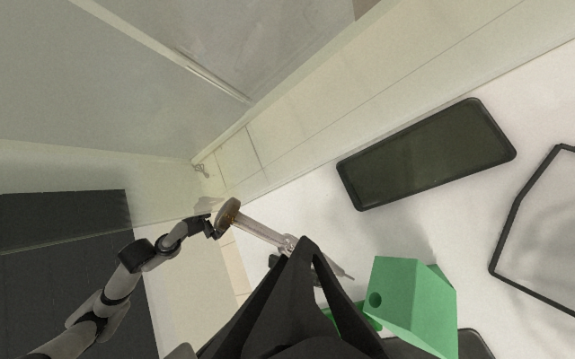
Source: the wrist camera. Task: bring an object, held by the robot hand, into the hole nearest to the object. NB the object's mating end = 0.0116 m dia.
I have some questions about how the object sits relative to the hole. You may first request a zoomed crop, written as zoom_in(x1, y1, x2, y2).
zoom_in(300, 230, 410, 340)
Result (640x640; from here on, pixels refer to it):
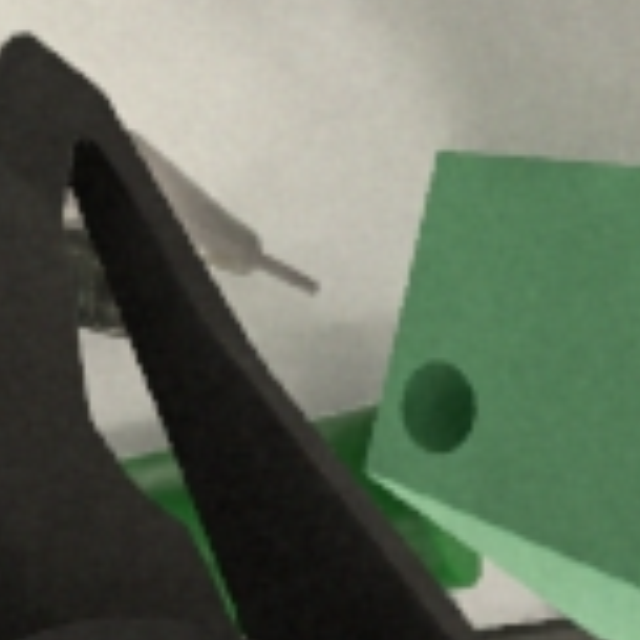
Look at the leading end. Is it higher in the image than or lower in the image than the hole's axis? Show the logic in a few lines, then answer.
Leading end at (312, 286), hole at (437, 406)
Gap along the axis ≈ 29.0 mm
Pushed straight in, it lands at (447, 386)
Its miss has a component of 21.7 px up in the image
Scale that way ≈ 6.86 px/mm
Offset = 21.7 / 6.86 = 3.2 mm
Final answer: Higher
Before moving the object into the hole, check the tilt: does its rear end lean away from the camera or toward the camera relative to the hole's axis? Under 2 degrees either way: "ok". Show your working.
Leading end at (312, 286)
30 mm back along its center line: (188, 224)
If it were straight, that would be at (164, 176)
The difference has a component of 37.2 px toward the camera
At about 4.59 px/mm, that's 37.2 / 4.59 = 8.1 mm
Its rear end leans asin(8.1 / 30) = 16° that way, so its leading end points away from the camera
Final answer: Toward
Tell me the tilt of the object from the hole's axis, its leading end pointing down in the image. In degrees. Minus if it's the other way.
-6
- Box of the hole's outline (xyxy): [401, 361, 475, 453]
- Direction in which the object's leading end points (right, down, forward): [0.72, 0.54, 0.43]
